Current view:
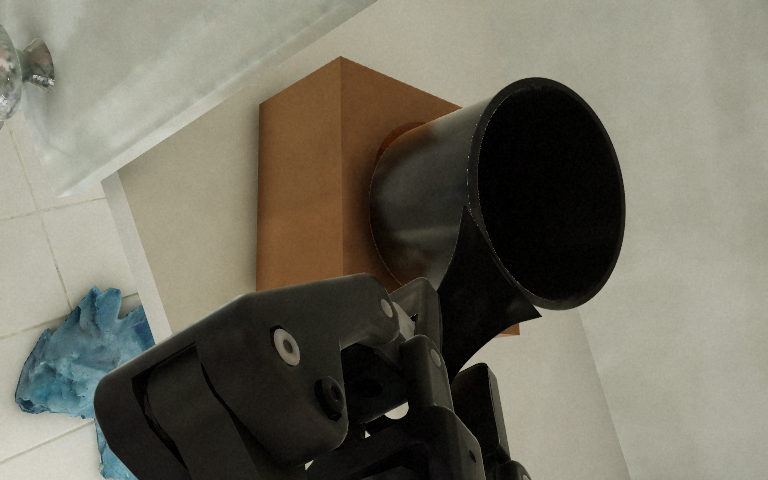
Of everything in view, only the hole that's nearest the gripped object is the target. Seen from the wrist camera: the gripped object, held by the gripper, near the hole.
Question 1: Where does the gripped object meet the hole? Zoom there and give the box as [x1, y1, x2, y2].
[280, 40, 620, 380]
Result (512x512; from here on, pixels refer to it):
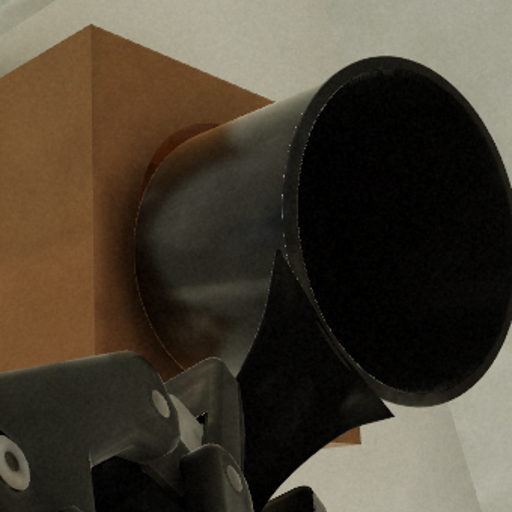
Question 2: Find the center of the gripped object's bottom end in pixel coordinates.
(236, 263)
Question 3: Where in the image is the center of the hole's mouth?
(235, 250)
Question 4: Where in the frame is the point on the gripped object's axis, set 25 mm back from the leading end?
(302, 250)
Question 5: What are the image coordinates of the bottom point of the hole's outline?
(273, 377)
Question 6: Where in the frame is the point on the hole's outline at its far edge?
(310, 228)
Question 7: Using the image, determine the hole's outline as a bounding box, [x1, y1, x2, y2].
[138, 122, 317, 381]
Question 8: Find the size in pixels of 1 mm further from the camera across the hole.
2.3
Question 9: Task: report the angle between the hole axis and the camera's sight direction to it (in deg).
50
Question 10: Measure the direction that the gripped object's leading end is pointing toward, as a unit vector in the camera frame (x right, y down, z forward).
[-0.59, 0.09, 0.80]
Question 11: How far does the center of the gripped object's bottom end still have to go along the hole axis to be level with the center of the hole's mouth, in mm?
7 mm
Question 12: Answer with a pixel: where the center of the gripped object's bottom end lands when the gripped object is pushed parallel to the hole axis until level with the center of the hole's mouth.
(217, 268)
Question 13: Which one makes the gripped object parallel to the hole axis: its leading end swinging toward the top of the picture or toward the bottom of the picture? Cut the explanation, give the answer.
down
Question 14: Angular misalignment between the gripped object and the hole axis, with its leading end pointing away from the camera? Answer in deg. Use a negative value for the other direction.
+9
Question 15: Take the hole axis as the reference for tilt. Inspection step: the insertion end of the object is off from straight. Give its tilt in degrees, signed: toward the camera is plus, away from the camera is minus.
-9°
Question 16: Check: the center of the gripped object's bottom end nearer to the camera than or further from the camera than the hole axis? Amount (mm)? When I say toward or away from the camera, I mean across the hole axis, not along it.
10 mm nearer
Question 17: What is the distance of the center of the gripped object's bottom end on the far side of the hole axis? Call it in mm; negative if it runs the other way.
-10
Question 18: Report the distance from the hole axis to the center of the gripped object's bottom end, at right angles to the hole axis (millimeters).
10
